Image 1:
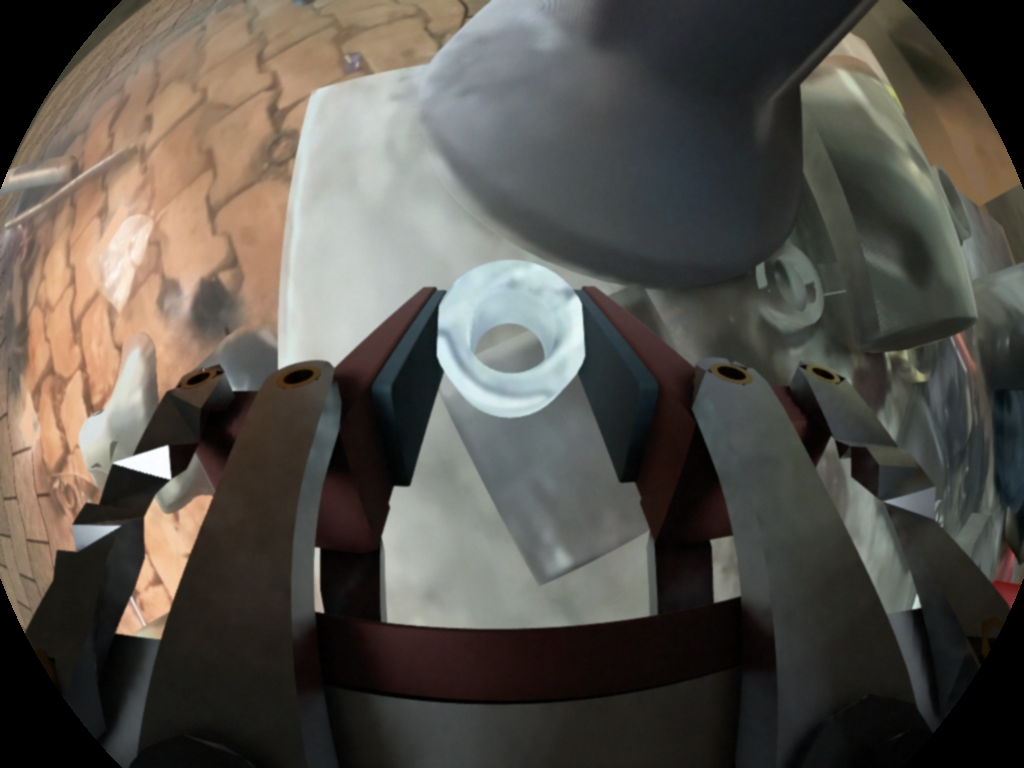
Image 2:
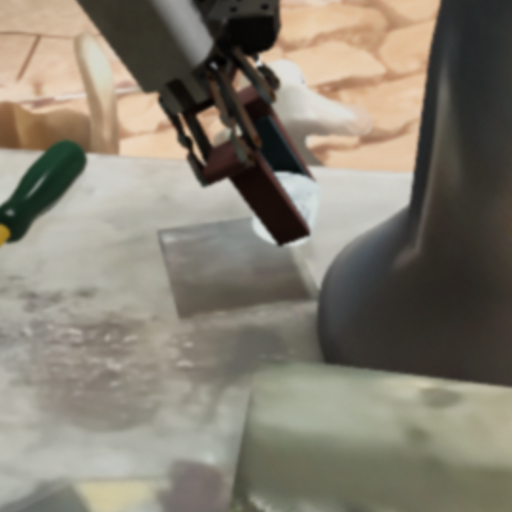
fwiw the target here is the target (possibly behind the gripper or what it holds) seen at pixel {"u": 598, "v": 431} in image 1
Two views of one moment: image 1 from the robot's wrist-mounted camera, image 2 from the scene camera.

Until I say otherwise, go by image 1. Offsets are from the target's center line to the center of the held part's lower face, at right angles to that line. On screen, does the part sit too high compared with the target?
Yes
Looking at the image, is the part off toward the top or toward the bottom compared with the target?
It's off toward the top of the image.
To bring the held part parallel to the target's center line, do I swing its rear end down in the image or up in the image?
down
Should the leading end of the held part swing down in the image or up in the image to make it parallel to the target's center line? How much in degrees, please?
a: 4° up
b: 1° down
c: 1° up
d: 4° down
a
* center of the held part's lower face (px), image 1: (509, 356)
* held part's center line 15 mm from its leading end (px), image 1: (510, 343)
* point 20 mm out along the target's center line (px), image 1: (616, 432)
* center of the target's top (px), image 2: (234, 263)
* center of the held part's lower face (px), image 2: (283, 226)
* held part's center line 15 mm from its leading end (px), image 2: (286, 206)
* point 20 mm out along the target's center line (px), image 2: (235, 236)
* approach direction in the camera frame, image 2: [0.03, 0.79, 0.61]
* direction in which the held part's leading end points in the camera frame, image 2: [-0.03, 0.79, 0.62]
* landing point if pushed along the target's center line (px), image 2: (282, 238)
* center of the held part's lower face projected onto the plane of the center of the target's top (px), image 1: (508, 361)
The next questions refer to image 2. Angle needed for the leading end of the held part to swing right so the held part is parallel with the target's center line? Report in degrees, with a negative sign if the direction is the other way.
4
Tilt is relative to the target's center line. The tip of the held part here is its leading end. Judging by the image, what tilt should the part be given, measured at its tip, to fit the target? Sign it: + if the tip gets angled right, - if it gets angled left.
4°
